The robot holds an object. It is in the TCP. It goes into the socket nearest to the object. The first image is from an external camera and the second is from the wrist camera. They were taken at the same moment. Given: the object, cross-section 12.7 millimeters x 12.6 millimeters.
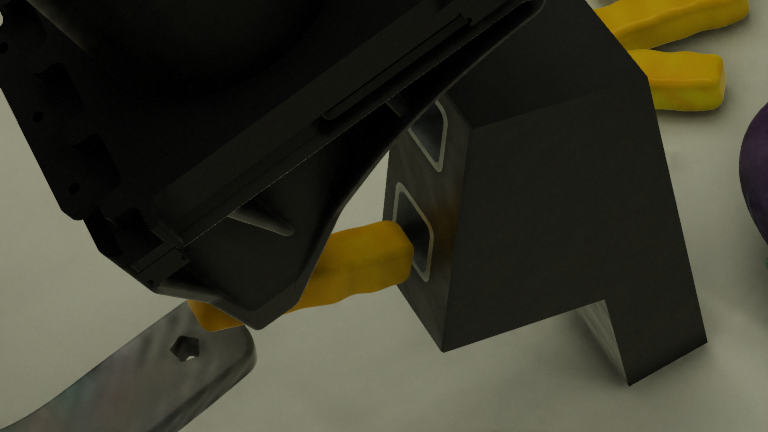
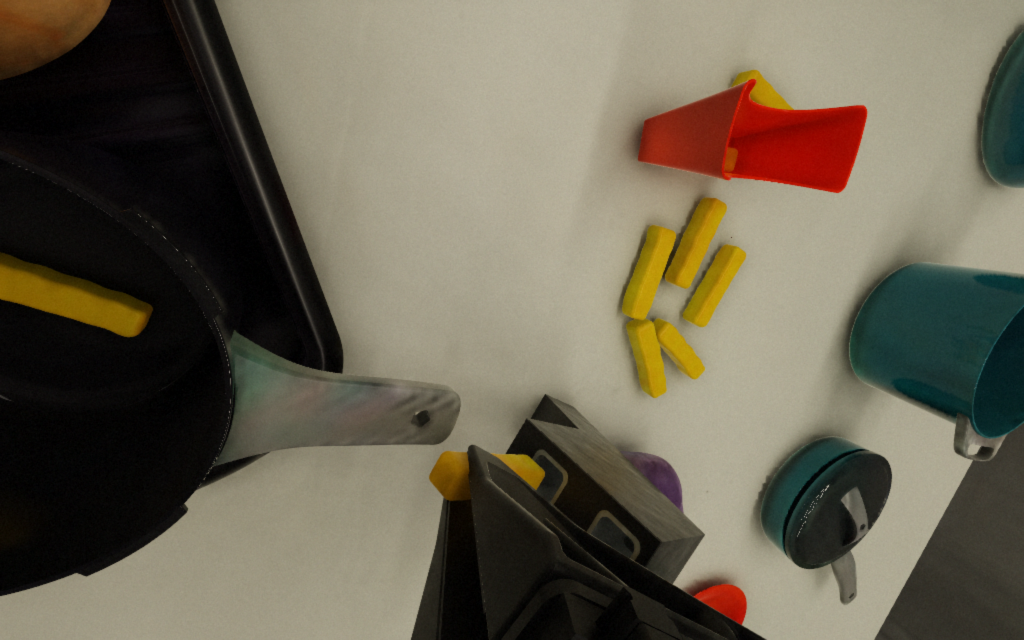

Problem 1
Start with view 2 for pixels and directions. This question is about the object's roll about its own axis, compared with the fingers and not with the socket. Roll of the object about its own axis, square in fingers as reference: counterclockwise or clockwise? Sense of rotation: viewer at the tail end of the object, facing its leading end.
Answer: counterclockwise
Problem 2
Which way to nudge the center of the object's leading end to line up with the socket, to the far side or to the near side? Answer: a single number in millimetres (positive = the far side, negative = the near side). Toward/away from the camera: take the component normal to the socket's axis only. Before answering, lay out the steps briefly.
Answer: View 2: leading end at (532, 475), socket at (543, 479)
View 1: leading end at (405, 249), socket at (412, 231)
Let g be the gap along the axis, d the offset away from view 2's camera, and s the offset downward in view 2
s ≈ -1.6 mm
In view 2 it looks 4.4 mm out along the axis: 0.58 g + 0.82 d + 0.01 s = 4.4
In view 1 it looks 2.9 mm out along the axis: 0.93 g + 0.09 d - 0.36 s = 2.9
Solving: g = 2.1 mm, d = 3.9 mm
So: -3.9
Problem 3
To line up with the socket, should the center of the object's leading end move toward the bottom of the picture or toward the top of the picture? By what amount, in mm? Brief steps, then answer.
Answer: Leading end at (532, 475), socket at (543, 479)
Gap along the axis ≈ 2.1 mm
Pushed straight in, it lands at (535, 475)
Its miss has a component of 4.2 px toward the top of the picture
Scale that way ≈ 2.59 px/mm
Offset = 4.2 / 2.59 = 1.6 mm
So: down, 1.6 mm
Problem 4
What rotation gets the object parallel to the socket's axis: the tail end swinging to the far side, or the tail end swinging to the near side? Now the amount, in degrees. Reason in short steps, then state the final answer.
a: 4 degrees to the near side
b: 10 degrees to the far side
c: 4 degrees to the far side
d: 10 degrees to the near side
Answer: If it were straight, the object would be seen about 37° from end-on
It's seen about 33° from end-on
Its tail end leans 37 - 33 = 4° to the near side, so its leading end points to the far side
So: c
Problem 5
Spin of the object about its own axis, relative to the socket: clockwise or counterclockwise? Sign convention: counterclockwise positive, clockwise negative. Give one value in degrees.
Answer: 1
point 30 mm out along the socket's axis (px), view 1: (295, 268)
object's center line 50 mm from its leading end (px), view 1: (208, 298)
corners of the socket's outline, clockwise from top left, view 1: (399, 186), (430, 230), (425, 277), (394, 233)
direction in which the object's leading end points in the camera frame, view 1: [0.89, -0.21, 0.41]
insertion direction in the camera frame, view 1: [0.89, -0.27, 0.36]
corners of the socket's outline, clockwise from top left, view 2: (540, 452), (566, 476), (545, 509), (521, 483)
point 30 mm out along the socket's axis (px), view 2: (494, 477)
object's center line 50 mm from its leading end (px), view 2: (448, 476)
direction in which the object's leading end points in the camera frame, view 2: [0.57, 0.25, 0.78]
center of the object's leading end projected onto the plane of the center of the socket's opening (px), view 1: (413, 247)
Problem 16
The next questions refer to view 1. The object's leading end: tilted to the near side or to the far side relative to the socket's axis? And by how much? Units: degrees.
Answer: far side, 3 degrees
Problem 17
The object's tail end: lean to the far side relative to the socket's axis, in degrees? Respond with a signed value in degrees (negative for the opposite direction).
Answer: -3
